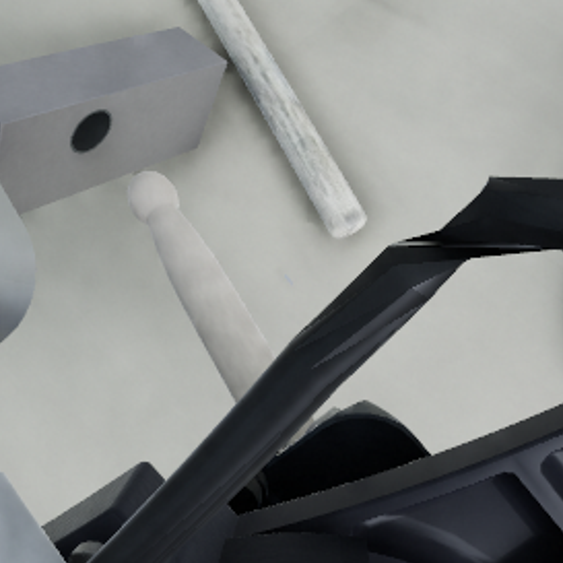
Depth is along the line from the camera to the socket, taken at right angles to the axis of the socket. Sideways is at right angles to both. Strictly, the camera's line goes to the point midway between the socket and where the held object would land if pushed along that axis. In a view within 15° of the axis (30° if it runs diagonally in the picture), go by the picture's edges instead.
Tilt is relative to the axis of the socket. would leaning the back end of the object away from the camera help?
yes
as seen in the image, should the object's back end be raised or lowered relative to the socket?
it should be raised.
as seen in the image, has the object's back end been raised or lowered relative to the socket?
it's been lowered.
